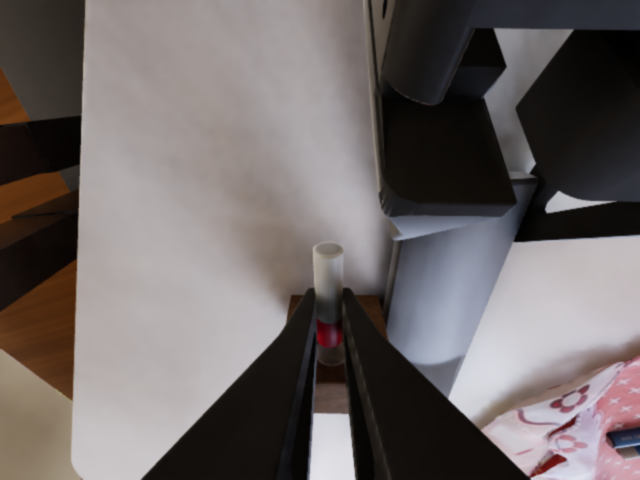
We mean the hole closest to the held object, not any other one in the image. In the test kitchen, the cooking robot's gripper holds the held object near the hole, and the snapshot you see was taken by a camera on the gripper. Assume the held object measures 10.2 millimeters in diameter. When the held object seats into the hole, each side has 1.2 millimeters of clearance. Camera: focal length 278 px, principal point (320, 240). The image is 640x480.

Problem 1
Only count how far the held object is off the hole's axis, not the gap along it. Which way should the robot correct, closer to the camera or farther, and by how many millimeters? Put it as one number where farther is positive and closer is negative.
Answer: -1.5 mm
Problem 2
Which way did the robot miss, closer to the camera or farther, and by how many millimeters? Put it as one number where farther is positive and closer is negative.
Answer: +1.5 mm
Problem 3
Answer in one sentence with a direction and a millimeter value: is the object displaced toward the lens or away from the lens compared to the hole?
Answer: It is displaced 1.5 mm away from the lens.
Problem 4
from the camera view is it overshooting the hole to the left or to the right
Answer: to the left
